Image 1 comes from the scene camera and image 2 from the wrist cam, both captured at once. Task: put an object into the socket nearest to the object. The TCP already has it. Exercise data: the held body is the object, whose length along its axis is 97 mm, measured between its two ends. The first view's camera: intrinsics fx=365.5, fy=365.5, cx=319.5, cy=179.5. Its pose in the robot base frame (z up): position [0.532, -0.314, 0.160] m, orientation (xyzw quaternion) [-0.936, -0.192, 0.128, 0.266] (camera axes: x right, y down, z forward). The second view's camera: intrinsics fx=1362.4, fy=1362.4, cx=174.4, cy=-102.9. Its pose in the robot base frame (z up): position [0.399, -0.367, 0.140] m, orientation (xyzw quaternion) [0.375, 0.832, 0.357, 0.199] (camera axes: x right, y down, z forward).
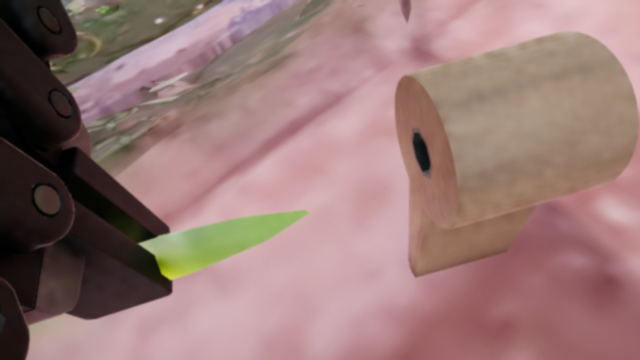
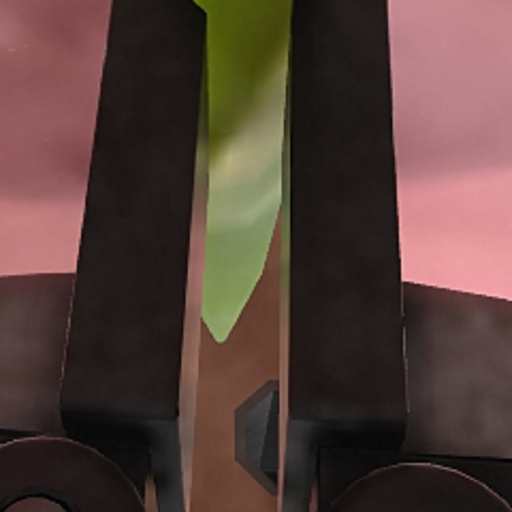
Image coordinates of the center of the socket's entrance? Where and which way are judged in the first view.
(421, 153)
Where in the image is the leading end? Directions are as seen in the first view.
(308, 211)
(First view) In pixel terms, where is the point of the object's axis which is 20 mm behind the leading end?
(232, 235)
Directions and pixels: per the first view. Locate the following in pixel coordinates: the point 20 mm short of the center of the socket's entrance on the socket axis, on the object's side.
(351, 172)
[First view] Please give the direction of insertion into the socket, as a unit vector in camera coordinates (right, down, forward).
[0.96, -0.27, 0.02]
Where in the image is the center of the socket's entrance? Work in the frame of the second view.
(291, 437)
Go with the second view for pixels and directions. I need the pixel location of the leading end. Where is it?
(219, 338)
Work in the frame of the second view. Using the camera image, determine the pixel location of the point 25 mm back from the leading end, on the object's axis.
(225, 211)
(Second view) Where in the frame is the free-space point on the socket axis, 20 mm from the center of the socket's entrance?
(306, 370)
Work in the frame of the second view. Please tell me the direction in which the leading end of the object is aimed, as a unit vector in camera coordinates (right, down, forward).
[0.00, 0.69, 0.72]
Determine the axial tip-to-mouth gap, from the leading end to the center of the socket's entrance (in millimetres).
33.6
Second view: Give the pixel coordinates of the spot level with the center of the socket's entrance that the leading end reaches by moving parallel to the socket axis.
(208, 457)
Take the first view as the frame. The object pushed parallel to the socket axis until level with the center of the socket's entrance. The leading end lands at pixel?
(437, 175)
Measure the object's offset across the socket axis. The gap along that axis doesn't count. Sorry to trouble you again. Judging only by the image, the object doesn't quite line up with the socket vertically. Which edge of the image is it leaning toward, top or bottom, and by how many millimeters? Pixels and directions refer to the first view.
Bottom, 6.9 mm
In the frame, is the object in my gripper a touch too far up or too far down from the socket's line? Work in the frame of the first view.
down
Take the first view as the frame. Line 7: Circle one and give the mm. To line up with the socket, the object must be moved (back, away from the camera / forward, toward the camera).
Back, away from the camera, 8.0 mm
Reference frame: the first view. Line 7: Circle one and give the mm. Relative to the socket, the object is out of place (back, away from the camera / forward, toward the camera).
Forward, toward the camera, 8.0 mm
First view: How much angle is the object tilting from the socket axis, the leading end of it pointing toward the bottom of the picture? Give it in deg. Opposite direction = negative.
-2
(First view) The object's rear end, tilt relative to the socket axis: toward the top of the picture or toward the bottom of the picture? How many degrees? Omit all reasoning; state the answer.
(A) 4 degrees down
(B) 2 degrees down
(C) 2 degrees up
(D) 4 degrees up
B
